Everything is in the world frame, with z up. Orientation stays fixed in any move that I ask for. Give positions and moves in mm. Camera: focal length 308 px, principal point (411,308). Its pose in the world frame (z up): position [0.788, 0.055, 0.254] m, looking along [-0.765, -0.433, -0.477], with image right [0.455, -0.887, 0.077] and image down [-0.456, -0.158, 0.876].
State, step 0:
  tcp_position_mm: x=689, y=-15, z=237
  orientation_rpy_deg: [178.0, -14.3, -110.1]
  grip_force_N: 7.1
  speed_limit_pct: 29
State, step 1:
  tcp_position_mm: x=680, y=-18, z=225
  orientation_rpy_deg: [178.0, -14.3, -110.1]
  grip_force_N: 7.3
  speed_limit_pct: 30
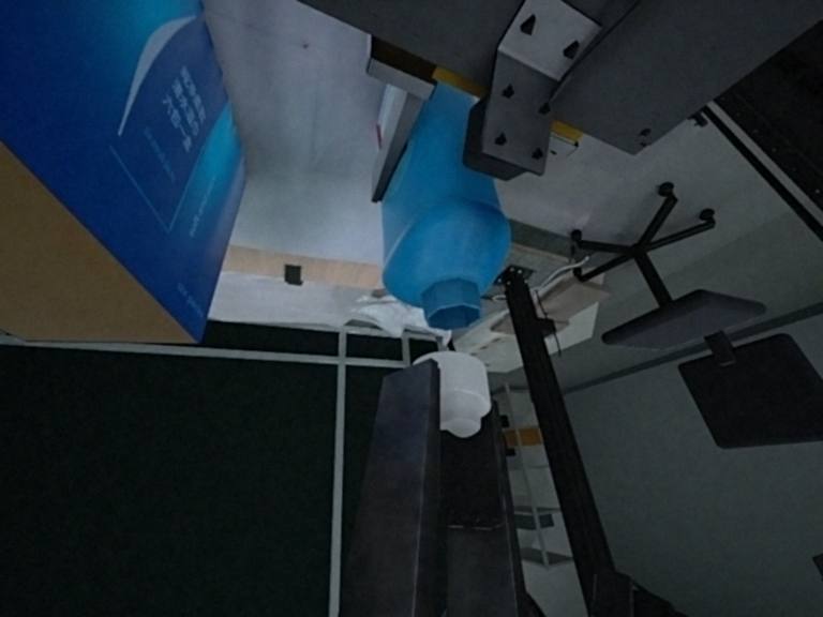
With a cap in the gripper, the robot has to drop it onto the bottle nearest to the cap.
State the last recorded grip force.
7.3 N

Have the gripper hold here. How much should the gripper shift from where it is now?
x=0, y=0, z=0
